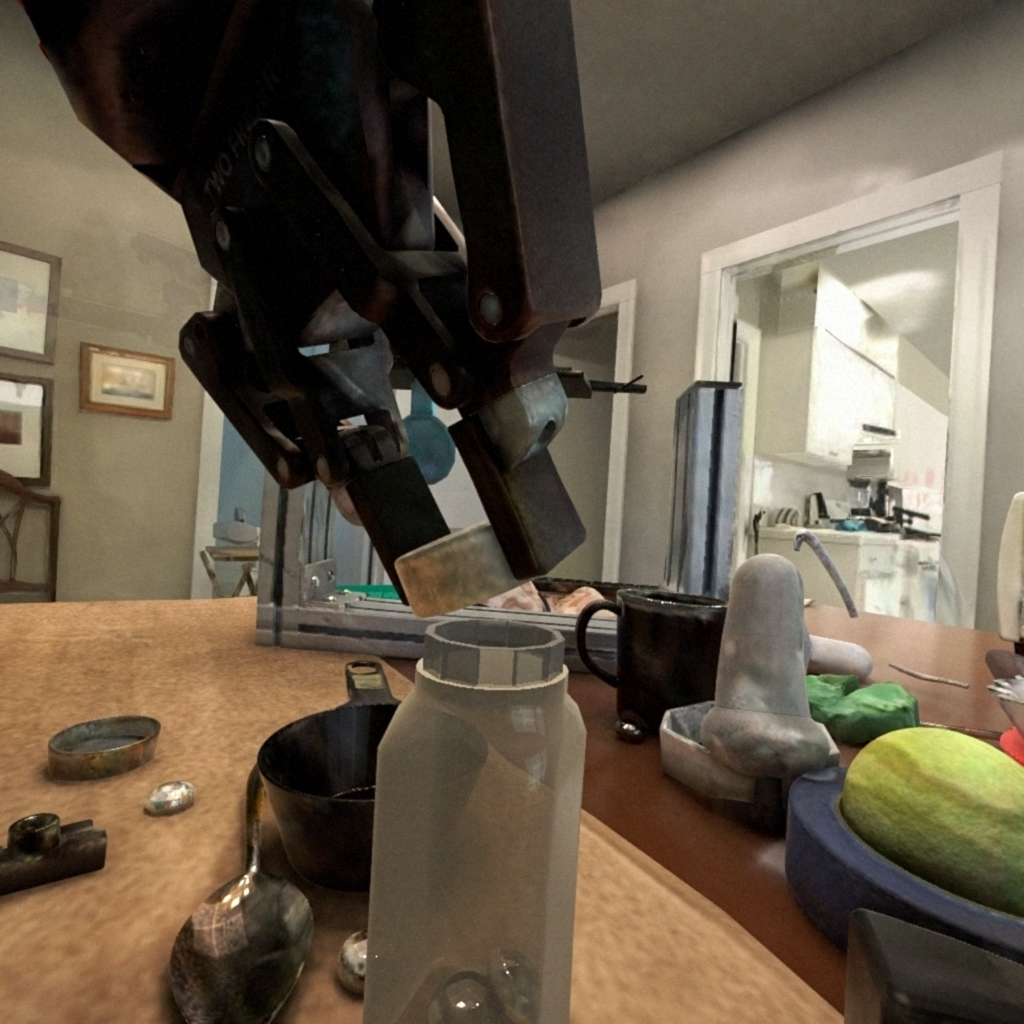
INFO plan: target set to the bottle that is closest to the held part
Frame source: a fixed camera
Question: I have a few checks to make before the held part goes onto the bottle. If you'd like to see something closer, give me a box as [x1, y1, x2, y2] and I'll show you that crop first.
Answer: [380, 470, 680, 770]
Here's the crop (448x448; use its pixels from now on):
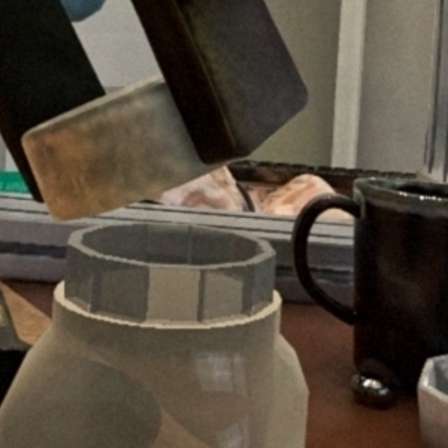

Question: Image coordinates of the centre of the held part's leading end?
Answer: (166, 173)

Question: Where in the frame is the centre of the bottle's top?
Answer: (171, 241)

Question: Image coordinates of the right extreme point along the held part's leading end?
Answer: (278, 129)

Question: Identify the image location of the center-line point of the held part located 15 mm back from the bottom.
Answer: (134, 91)

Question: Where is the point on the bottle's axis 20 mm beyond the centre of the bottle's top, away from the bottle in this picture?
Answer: (178, 124)

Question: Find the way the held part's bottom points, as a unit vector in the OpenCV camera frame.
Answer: [0.36, 0.93, 0.02]

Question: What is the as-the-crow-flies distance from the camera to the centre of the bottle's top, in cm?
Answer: 14.1 cm

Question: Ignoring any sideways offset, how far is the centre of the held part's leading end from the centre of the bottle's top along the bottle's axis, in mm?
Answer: 11.5 mm

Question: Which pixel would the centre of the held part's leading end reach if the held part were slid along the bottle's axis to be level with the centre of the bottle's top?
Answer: (162, 240)

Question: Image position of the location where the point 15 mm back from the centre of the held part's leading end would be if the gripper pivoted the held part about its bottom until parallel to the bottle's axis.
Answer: (171, 85)

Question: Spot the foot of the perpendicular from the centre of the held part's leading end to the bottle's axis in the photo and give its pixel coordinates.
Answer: (175, 174)

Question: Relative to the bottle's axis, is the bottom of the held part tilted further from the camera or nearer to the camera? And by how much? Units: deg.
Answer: Further, 1°

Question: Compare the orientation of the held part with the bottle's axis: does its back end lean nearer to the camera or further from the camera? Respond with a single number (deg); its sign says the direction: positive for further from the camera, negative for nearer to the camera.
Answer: -1

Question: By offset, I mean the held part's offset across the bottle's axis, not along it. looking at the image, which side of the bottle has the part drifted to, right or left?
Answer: left

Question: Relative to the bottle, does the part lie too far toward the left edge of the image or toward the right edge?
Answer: It lies too far toward the left edge.

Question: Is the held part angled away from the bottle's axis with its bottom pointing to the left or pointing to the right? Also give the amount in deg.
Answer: Right, 25°

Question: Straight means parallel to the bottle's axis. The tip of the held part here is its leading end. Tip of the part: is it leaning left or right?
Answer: Right.
